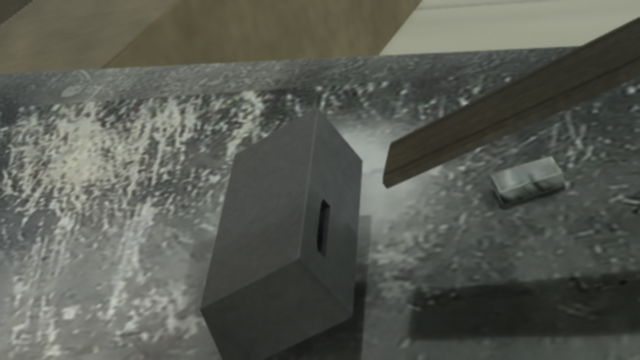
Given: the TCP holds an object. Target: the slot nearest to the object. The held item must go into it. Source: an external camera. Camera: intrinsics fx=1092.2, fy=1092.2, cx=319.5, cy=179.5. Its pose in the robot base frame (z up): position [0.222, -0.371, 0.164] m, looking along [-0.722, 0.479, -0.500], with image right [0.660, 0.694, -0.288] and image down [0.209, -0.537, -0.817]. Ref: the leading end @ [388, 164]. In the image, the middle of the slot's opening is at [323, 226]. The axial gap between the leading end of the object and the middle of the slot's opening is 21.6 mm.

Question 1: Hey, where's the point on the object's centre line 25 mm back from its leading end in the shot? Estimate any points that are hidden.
[484, 118]
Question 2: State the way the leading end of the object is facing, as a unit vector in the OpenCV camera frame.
[-0.81, 0.40, 0.44]
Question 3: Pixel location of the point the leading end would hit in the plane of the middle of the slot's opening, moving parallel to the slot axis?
[312, 204]
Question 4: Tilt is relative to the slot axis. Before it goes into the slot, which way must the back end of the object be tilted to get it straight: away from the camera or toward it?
The back end must be tilted 2° away from the camera.
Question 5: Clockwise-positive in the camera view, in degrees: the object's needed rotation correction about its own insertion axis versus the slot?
-6°
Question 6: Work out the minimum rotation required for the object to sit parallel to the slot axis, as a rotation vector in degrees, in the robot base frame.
[0, -1, 3]
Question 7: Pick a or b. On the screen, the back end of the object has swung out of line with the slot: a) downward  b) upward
a
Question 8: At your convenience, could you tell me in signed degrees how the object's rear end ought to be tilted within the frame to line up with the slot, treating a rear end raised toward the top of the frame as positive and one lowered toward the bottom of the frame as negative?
+2°
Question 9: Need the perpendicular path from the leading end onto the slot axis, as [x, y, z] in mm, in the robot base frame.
[3.2, -1.3, -4.7]
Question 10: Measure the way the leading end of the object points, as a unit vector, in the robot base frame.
[-0.76, -0.56, -0.31]
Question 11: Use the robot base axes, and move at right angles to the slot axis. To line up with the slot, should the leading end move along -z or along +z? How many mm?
4.7 mm -z
